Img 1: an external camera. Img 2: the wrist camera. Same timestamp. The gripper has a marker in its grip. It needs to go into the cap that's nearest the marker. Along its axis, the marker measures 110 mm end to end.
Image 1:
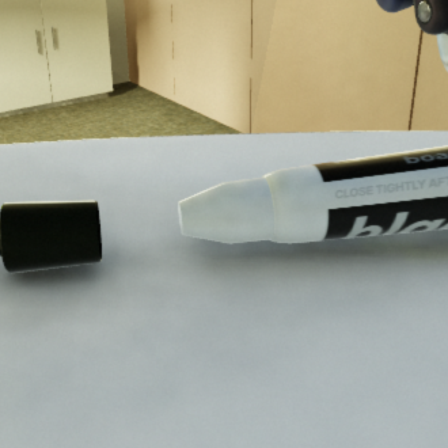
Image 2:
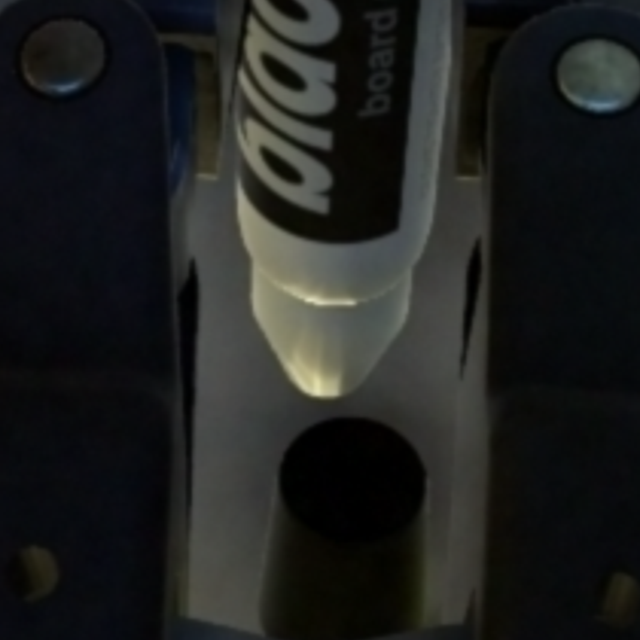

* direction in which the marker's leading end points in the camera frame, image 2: [-0.02, 0.76, 0.65]

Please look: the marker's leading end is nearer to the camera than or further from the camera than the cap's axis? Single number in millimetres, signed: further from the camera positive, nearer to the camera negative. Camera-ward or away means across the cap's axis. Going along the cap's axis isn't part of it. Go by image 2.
-1

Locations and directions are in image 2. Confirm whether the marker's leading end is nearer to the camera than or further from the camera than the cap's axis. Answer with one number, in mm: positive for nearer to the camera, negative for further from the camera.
1
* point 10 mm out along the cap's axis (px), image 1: [141, 228]
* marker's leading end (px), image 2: [327, 361]
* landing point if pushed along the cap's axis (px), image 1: [98, 224]

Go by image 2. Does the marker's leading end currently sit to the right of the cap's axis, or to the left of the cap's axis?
left
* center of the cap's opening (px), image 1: [98, 231]
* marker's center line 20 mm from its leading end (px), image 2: [333, 227]

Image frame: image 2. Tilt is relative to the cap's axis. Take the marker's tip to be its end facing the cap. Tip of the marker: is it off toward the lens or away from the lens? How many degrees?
Away from the lens, 2°

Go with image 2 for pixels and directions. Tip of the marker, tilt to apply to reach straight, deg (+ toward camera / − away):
2°

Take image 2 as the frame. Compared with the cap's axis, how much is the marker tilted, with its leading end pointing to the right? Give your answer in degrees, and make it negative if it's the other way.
1
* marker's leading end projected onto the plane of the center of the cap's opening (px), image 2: [318, 480]
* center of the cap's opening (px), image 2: [352, 479]
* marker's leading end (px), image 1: [180, 218]
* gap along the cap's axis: 19 mm
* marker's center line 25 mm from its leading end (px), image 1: [297, 204]
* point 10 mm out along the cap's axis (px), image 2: [357, 419]
